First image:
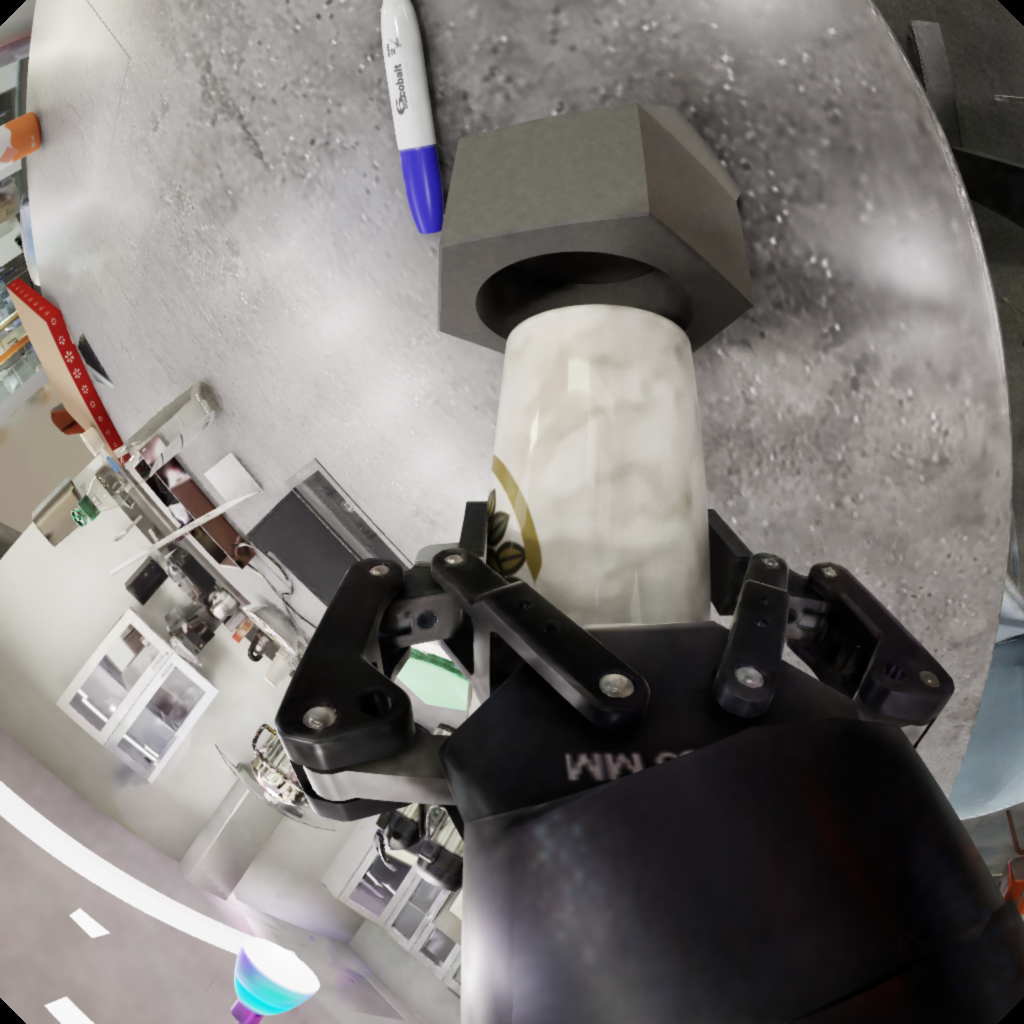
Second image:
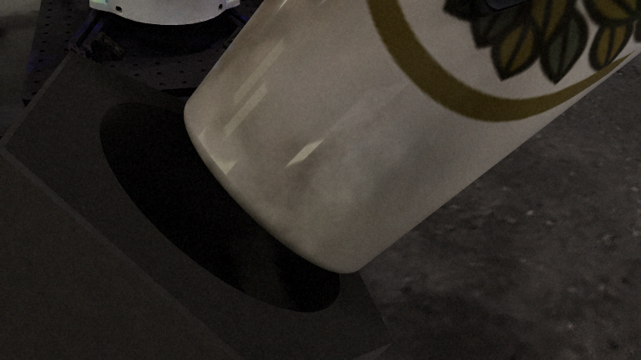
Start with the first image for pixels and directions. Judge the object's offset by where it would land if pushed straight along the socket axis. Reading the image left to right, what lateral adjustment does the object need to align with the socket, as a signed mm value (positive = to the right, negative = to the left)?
-5 mm
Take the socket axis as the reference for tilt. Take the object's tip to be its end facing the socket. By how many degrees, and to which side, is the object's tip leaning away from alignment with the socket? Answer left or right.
1.6 degrees, left
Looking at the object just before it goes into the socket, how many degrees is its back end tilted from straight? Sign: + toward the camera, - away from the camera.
-3.4°
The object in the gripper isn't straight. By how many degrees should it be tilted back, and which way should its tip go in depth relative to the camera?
3.4°, tip away from the camera
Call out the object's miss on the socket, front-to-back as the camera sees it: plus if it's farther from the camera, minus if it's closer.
+7 mm
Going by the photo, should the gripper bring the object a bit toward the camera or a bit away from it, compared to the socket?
A bit toward the camera, 7 mm.
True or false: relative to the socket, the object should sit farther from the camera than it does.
False
